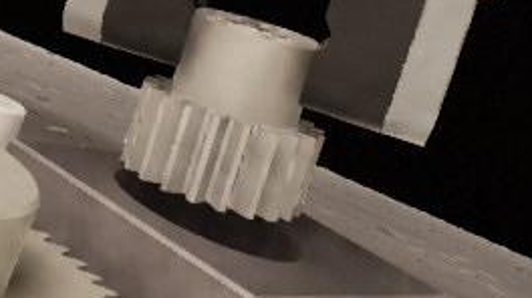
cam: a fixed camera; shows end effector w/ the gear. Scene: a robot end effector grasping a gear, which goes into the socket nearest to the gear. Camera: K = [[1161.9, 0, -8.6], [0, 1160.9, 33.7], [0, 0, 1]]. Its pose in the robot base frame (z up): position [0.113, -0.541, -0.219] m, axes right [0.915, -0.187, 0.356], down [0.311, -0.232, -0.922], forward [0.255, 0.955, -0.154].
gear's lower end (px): x=208, y=184
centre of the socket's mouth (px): x=207, y=212
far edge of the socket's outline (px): x=215, y=193
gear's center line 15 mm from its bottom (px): x=244, y=69
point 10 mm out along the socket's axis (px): x=239, y=138
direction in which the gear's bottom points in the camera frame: [-0.26, 0.95, 0.16]
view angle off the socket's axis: 77.1°
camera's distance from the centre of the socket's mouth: 14.5 cm
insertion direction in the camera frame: [-0.36, 0.92, 0.15]
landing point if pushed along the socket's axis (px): x=199, y=204
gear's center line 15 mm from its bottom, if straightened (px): x=256, y=72

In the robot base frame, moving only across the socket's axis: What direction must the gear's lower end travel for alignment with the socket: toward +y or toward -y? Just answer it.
-y

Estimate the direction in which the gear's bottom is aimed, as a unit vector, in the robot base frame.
[0.10, -0.02, -1.00]

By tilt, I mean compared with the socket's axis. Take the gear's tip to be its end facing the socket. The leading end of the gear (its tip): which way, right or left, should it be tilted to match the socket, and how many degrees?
Left, 5.4°

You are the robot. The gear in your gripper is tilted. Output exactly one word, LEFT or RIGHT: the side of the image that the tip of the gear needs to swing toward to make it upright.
LEFT

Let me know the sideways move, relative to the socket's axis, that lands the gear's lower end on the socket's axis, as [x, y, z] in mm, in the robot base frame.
[-0.1, -2.9, 0.0]

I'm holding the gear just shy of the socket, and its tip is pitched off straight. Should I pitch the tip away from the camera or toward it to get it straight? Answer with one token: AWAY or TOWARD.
TOWARD

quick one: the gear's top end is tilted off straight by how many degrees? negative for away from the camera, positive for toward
+1.6°

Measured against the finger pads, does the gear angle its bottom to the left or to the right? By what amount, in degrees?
0.0°

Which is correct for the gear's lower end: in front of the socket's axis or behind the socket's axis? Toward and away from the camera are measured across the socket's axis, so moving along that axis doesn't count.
behind
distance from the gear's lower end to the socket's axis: 2.9 mm
